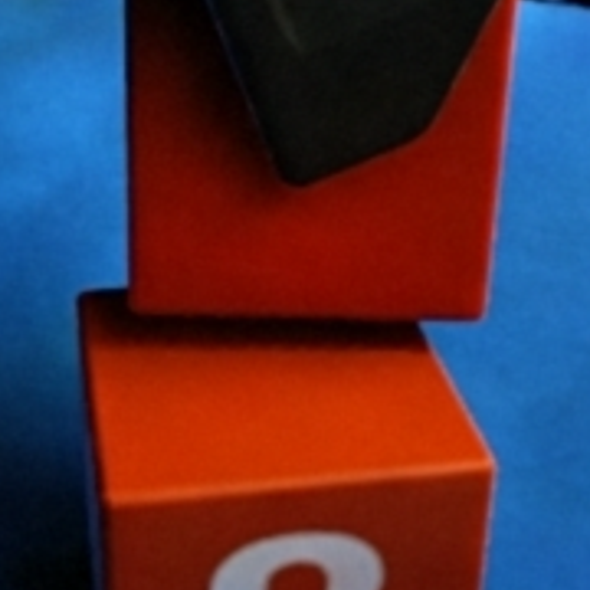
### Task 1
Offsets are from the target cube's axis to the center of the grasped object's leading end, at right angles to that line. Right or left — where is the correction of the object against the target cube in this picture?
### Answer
Left

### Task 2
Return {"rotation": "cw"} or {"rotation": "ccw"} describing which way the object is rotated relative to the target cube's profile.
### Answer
{"rotation": "cw"}

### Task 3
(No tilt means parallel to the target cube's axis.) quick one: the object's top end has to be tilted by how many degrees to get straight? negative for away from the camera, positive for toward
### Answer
+4°

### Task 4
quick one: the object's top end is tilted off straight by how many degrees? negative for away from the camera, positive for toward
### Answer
-4°

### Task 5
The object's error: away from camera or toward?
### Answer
Away from the camera.

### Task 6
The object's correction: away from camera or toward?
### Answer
Toward the camera.

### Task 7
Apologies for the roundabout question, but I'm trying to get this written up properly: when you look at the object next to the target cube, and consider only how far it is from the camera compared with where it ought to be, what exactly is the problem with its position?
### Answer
It's too far from the camera
